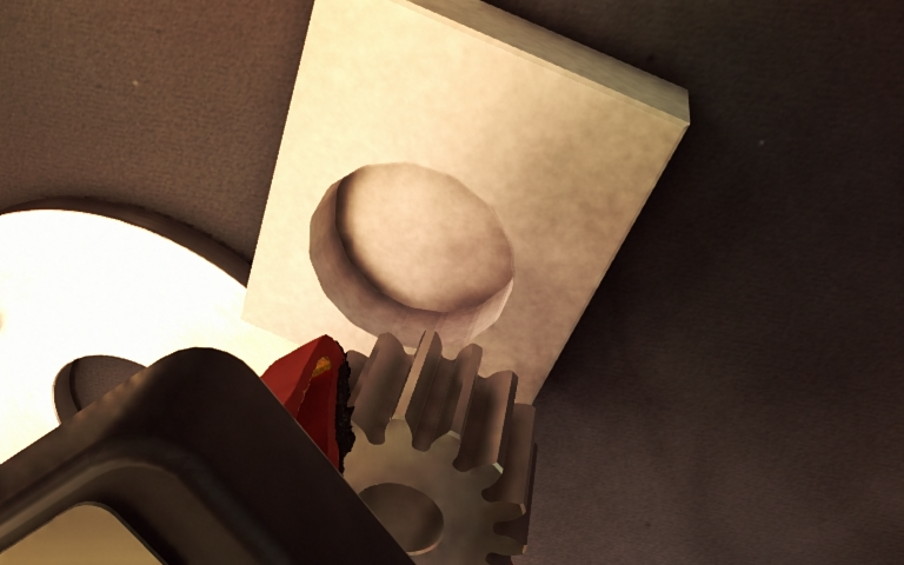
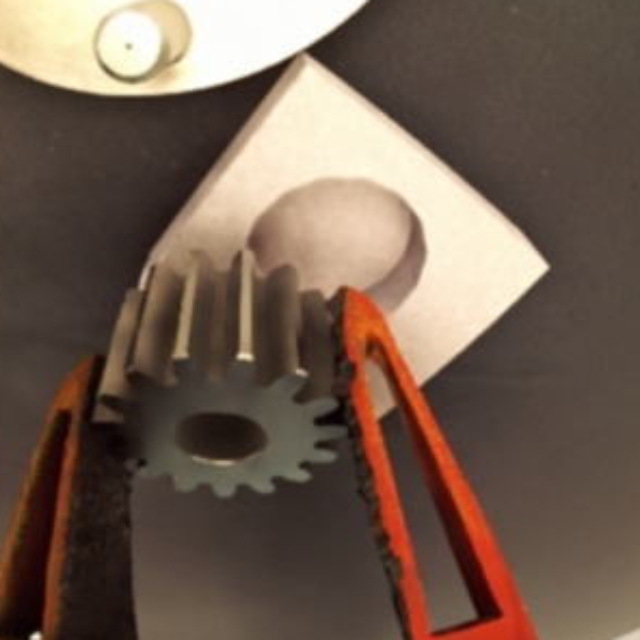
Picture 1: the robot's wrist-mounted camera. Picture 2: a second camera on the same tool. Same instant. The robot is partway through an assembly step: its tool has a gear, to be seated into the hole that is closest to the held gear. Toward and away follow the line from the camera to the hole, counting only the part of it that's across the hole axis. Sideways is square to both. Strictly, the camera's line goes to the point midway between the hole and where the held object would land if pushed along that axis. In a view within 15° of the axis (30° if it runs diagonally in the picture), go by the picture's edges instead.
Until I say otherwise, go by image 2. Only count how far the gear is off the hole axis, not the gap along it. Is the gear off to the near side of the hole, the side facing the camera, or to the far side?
far
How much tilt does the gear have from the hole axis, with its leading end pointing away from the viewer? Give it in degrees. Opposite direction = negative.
-4
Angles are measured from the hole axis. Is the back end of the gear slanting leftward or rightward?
It slants rightward.
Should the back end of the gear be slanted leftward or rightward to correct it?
It should be slanted leftward.
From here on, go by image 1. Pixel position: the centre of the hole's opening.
(408, 261)
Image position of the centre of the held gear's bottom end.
(428, 423)
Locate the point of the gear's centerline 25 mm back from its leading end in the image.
(398, 518)
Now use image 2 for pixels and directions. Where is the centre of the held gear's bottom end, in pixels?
(225, 333)
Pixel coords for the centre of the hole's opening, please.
(336, 262)
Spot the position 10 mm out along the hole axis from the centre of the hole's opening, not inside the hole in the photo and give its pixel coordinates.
(341, 287)
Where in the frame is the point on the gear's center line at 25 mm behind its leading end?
(219, 437)
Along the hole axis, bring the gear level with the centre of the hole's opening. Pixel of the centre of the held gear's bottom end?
(232, 272)
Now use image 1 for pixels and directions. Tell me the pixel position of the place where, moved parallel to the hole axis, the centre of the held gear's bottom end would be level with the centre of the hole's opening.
(454, 356)
